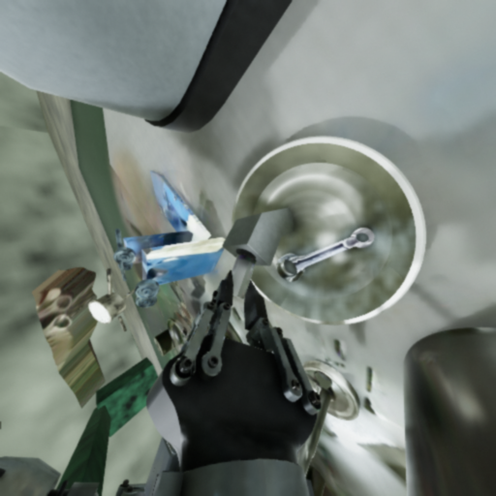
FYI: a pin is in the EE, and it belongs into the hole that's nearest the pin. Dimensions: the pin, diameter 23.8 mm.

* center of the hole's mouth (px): [245, 254]
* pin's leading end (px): [247, 257]
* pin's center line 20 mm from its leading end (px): [241, 273]
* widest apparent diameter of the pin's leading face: 20 px
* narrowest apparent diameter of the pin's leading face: 6 px
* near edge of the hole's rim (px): [247, 250]
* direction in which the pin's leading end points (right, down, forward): [0.33, -0.87, 0.36]
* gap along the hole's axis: 2.9 mm
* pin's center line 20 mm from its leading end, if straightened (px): [240, 272]
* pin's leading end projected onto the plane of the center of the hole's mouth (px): [248, 255]
